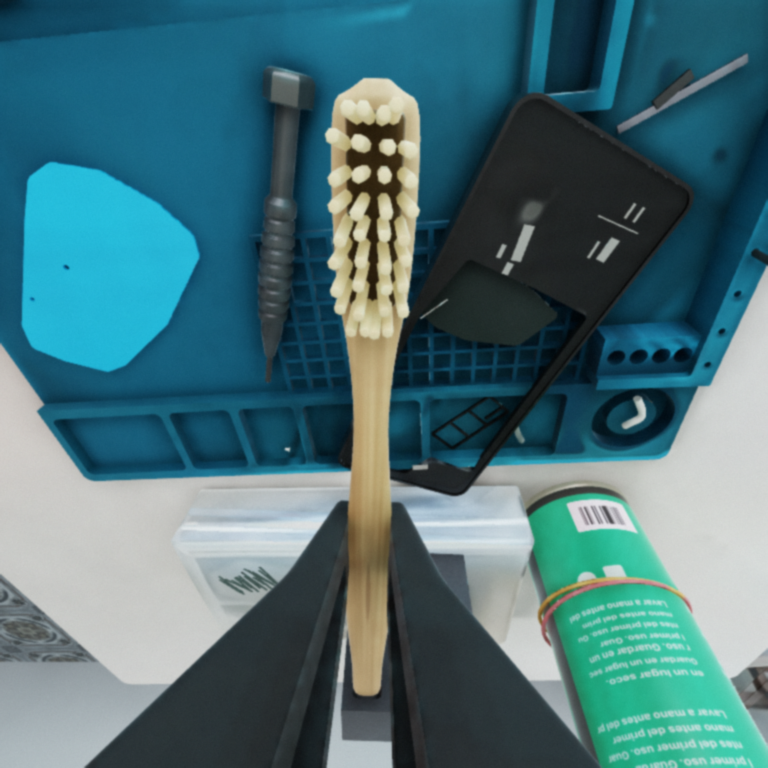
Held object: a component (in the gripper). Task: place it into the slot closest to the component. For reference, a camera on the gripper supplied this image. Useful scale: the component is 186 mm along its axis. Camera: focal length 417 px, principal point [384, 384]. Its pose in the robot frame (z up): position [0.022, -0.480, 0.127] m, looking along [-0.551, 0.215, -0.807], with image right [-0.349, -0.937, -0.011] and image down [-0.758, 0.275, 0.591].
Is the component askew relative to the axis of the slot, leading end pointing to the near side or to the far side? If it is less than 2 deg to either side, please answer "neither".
neither

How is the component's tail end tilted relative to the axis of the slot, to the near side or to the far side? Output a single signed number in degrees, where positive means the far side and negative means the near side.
1

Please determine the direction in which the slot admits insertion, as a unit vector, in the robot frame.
[-0.92, 0.39, 0.00]

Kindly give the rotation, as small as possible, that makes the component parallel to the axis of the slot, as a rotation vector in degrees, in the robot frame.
[0, -1, -1]

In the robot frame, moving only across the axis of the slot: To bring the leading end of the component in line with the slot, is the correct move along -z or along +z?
-z

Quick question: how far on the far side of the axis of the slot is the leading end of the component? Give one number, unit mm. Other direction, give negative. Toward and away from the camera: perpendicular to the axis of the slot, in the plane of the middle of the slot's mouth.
-2.3

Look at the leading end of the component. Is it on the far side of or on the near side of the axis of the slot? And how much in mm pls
2.3 mm to the near side

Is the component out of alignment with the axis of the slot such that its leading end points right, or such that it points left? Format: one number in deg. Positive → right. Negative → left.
1

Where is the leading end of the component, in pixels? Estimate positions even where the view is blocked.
[366, 691]

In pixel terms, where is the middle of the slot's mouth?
[367, 690]

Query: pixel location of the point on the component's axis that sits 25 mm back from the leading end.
[367, 663]

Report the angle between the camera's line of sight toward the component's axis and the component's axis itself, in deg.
18

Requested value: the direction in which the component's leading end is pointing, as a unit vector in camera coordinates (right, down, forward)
[-0.03, 0.82, 0.58]

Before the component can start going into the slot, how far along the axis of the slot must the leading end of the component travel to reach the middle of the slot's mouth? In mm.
5.9 mm

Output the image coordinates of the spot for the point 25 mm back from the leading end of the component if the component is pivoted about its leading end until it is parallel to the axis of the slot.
[368, 664]

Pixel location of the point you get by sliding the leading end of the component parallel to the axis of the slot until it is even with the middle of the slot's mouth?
[366, 697]
